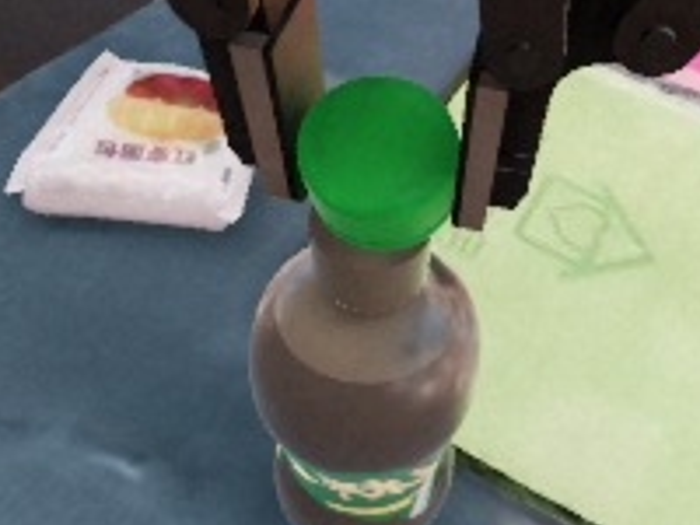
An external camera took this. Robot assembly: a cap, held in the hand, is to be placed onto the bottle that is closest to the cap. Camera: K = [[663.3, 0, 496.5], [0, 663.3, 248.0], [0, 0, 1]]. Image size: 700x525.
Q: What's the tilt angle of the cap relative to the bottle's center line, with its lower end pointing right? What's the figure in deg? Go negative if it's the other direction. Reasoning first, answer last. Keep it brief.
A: Lower end at (386, 181)
10 mm back along its center line: (382, 160)
If it were straight, that would be at (387, 146)
The difference has a component of 5.4 px left
At about 5.25 px/mm, that's 5.4 / 5.25 = 1.0 mm
Its top leans asin(1.0 / 10) = 6° that way, so its lower end points right
=> +6
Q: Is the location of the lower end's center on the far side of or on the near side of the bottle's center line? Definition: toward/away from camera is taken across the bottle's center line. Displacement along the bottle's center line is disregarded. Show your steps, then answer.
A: Lower end at (386, 181), bottle at (372, 220)
Gap along the axis ≈ 6.9 mm
Pushed straight on, it lands at (385, 203)
Its miss has a component of 17.1 px to the far side
Scale that way ≈ 3.56 px/mm
Offset = 17.1 / 3.56 = 4.8 mm
=> Far side
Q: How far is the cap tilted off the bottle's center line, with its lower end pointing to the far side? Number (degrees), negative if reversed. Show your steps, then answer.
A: If it were straight, the cap would be seen about 44° from end-on
It's seen about 25° from end-on
Its top leans 44 - 25 = 19° to the near side, so its lower end points to the far side
=> +19
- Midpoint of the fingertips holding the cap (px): (386, 160)
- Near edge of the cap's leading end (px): (386, 252)
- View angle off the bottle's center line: 40°
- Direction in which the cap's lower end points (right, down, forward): [-0.08, 0.32, 0.95]
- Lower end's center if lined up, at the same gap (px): (372, 198)
